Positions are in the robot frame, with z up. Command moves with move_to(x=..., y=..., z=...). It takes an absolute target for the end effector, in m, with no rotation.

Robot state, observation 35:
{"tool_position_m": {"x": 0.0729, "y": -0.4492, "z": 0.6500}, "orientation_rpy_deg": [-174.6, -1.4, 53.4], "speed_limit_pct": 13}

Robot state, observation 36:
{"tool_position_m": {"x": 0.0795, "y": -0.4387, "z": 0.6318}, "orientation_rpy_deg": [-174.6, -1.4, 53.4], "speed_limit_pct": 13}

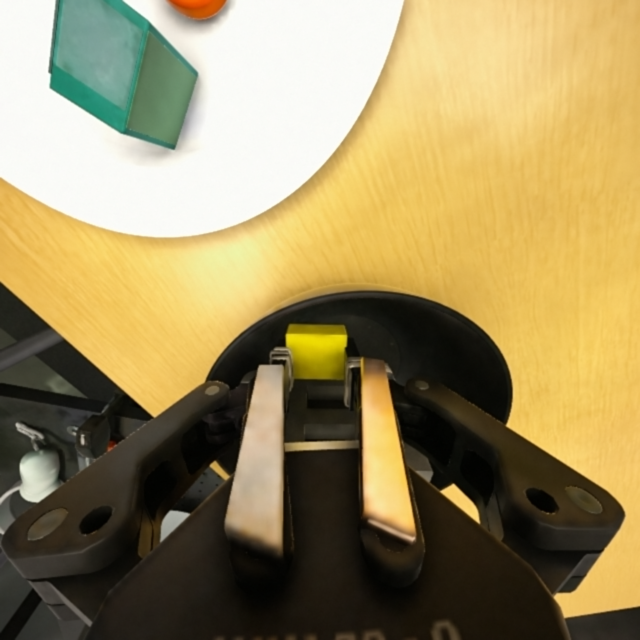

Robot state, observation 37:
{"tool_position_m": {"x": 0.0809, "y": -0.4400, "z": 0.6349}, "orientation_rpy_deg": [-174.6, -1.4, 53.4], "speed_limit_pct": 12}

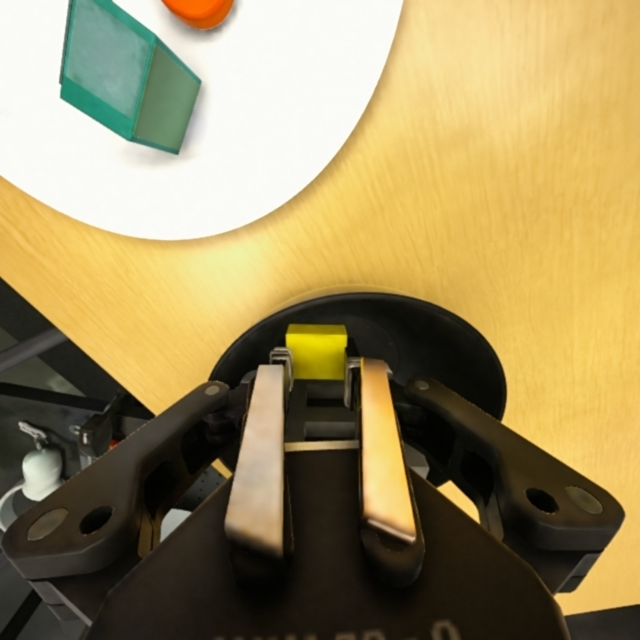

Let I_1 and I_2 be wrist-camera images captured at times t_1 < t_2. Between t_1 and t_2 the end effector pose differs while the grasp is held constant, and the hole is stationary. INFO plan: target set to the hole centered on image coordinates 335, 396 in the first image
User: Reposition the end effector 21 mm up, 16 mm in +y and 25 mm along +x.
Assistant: move_to(x=0.1059, y=-0.4240, z=0.6559)
